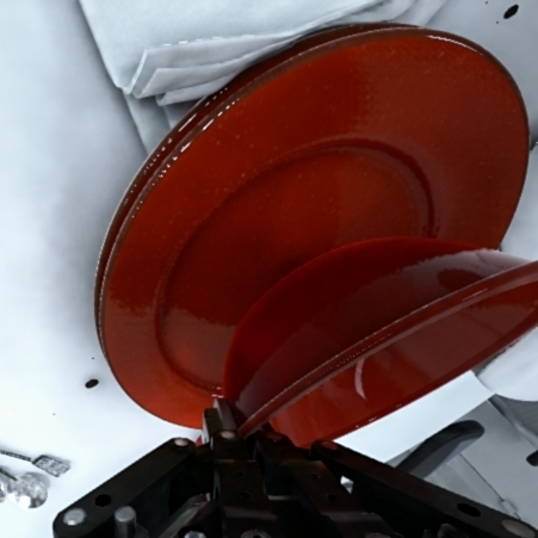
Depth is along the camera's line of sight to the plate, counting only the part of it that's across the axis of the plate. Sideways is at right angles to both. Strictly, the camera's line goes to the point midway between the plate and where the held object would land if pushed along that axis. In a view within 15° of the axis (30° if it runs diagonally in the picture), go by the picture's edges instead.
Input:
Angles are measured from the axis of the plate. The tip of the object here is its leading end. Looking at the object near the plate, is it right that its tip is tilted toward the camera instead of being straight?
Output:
Yes
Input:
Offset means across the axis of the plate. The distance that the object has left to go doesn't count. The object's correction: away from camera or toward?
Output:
Away from the camera.
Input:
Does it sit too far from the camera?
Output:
No.
